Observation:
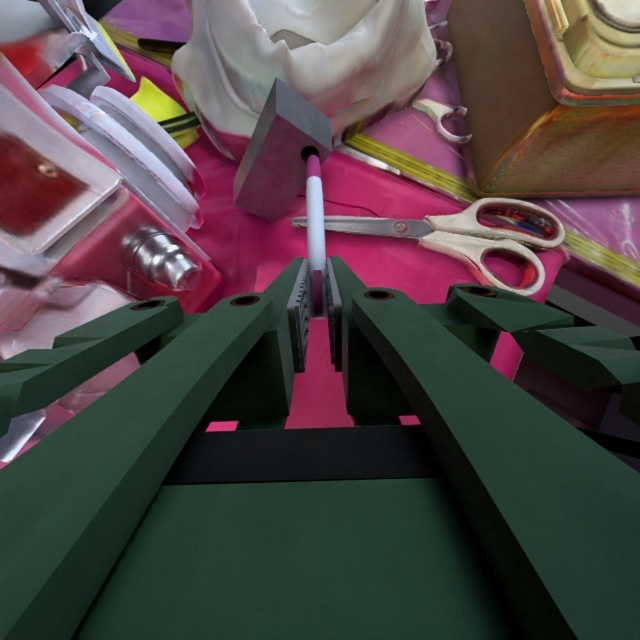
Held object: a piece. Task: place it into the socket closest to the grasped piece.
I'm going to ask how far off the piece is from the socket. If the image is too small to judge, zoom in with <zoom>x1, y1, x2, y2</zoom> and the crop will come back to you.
<zoom>250, 110, 350, 210</zoom>
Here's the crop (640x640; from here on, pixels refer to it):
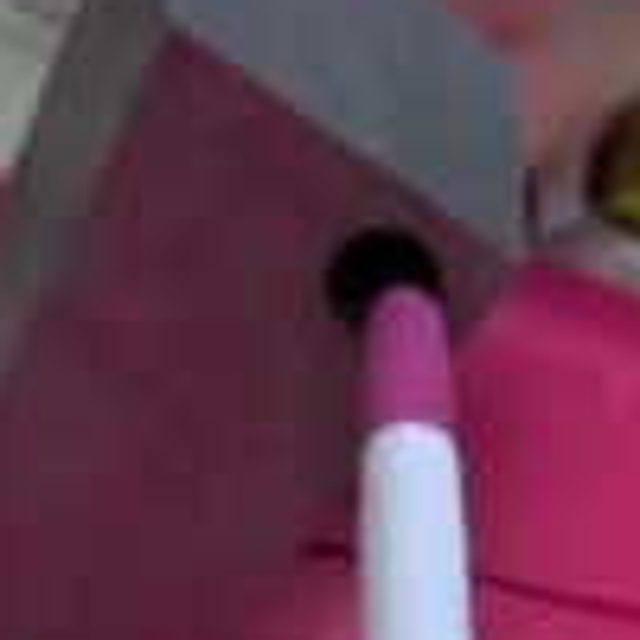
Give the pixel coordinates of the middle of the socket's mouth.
[383, 285]
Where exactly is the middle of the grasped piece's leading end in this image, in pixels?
[403, 306]
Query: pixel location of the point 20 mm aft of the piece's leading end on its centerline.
[410, 492]
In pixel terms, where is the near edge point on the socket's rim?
[380, 231]
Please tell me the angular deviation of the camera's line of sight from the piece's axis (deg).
41 degrees
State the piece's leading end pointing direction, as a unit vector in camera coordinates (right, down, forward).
[-0.04, -0.98, 0.21]
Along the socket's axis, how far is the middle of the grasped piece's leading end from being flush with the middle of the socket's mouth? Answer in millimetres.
2.7 mm
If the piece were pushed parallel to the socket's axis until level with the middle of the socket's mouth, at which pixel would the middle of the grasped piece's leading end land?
[402, 282]
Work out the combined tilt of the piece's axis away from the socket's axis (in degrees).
0 degrees
